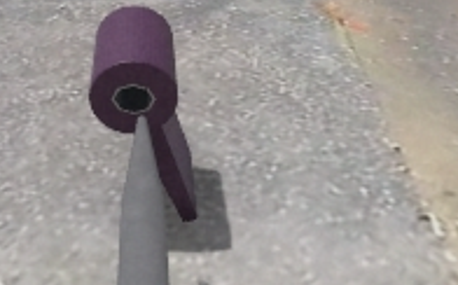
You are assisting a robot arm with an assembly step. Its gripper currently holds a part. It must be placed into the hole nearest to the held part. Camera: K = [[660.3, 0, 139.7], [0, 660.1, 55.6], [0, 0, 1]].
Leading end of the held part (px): (142, 119)
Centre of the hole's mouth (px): (133, 99)
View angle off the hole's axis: 34°
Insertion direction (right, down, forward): [0.00, -0.51, 0.86]
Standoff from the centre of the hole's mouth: 10.3 mm
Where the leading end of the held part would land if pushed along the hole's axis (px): (141, 93)
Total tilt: 0°
